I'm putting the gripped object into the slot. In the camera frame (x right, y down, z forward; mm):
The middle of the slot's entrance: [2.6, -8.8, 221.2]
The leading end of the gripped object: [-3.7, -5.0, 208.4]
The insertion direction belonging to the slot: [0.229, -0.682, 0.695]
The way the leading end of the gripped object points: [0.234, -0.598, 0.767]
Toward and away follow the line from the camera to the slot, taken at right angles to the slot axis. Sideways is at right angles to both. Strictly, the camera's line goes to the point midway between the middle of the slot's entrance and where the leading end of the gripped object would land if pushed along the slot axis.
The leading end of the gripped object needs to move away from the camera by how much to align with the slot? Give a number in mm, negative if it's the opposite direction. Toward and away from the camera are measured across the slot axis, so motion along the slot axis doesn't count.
+5.2

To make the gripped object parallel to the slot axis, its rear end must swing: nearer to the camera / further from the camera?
further

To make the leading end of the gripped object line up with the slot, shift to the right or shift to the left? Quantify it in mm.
4.8 mm right

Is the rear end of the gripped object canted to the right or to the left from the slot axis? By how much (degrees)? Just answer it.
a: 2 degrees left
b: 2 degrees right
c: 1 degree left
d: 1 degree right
a
